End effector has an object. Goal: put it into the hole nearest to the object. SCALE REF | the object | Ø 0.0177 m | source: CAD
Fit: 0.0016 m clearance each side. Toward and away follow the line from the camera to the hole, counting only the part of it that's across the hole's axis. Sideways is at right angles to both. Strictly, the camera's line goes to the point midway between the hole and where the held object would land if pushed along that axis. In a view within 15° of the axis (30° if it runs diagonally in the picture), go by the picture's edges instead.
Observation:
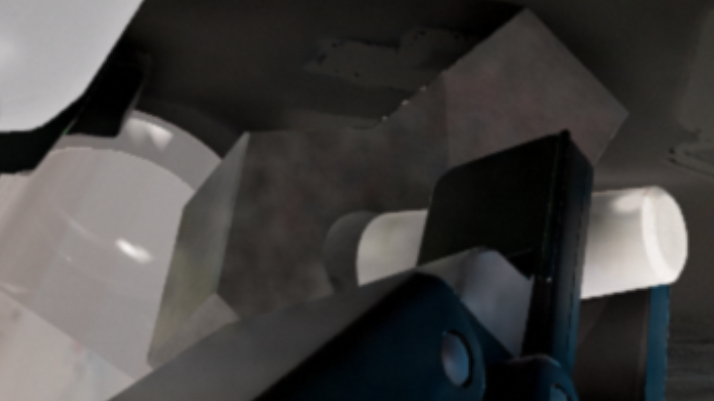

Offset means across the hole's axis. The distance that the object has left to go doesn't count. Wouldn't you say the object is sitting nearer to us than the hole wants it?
Yes
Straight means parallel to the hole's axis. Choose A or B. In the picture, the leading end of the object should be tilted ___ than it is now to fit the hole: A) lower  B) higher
A
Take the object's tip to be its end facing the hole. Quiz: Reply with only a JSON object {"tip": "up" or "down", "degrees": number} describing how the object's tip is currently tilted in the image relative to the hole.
{"tip": "up", "degrees": 25}
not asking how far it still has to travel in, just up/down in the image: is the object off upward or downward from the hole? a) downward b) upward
a
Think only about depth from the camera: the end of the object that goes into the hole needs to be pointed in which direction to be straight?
Away from the camera
